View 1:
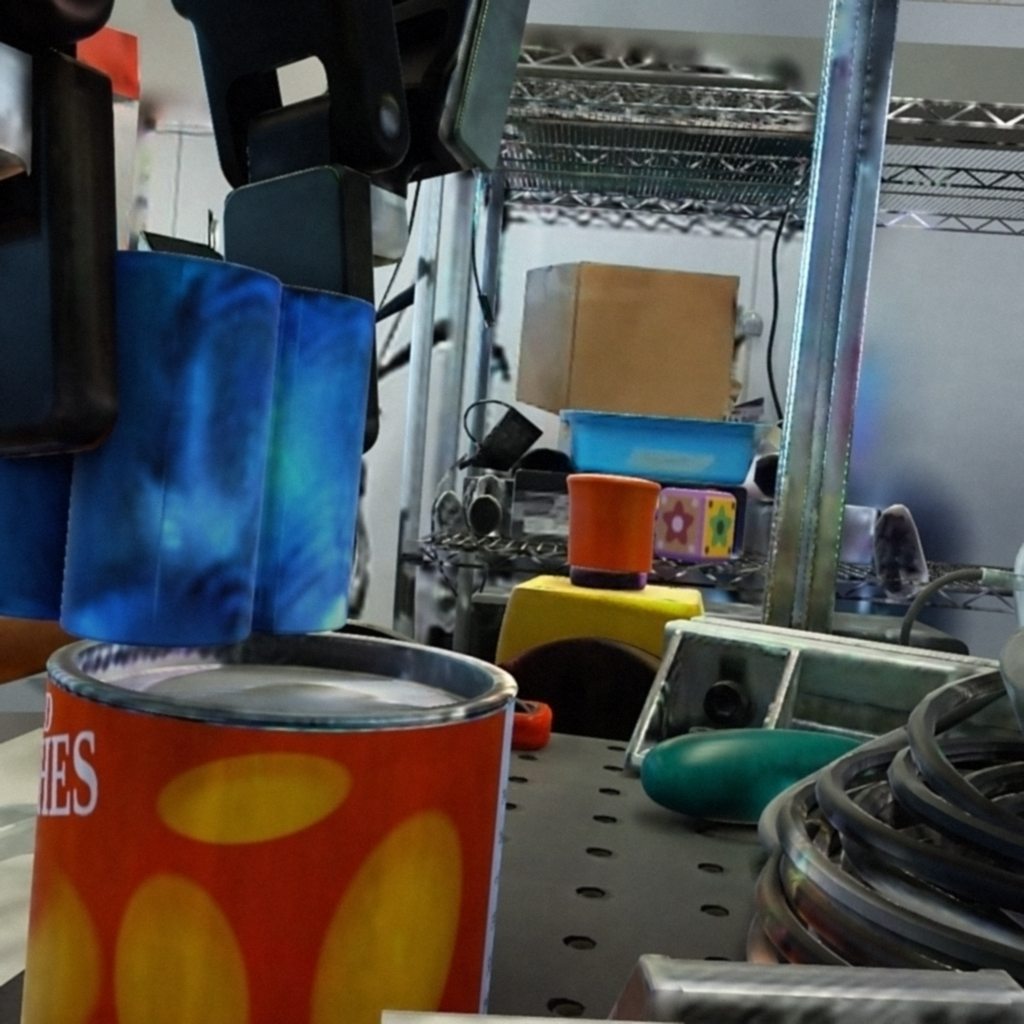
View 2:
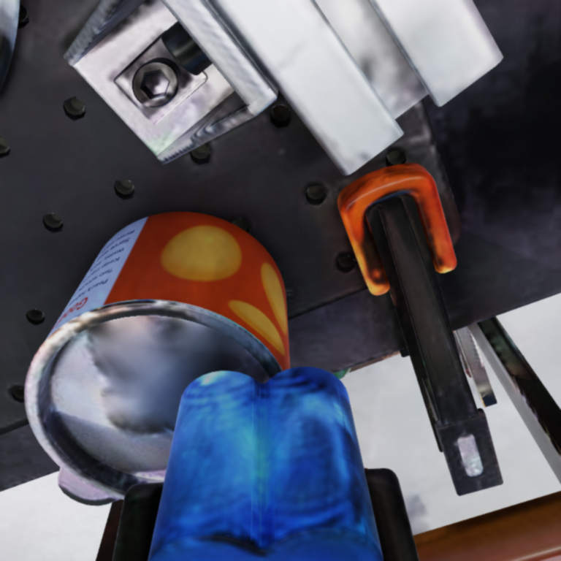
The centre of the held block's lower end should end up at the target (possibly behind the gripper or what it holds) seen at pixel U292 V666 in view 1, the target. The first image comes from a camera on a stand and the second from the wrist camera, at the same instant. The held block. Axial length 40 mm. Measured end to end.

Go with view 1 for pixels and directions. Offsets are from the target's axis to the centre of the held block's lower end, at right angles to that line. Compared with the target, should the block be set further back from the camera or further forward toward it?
Further back
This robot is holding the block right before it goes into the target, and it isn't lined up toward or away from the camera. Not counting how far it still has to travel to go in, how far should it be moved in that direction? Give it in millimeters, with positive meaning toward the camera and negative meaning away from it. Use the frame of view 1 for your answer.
-19.8 mm
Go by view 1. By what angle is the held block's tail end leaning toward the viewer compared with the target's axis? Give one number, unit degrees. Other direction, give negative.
+1
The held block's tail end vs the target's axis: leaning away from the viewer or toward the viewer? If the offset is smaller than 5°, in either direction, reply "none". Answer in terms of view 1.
none
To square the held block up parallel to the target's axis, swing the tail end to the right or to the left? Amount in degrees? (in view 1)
left, 1°
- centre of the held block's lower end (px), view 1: (164, 613)
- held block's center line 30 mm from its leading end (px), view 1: (185, 366)
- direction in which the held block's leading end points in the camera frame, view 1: [-0.10, 0.99, 0.05]
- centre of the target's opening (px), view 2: (160, 415)
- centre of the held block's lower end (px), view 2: (266, 433)
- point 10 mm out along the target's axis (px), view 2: (153, 446)
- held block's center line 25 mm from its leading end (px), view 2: (267, 529)
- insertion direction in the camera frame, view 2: [-0.03, -0.49, 0.87]
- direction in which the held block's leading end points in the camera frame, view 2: [-0.03, -0.46, 0.89]
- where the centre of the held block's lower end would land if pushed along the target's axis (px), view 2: (266, 403)
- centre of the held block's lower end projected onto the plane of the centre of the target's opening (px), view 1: (159, 693)
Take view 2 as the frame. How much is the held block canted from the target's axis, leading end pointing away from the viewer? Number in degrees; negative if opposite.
+1
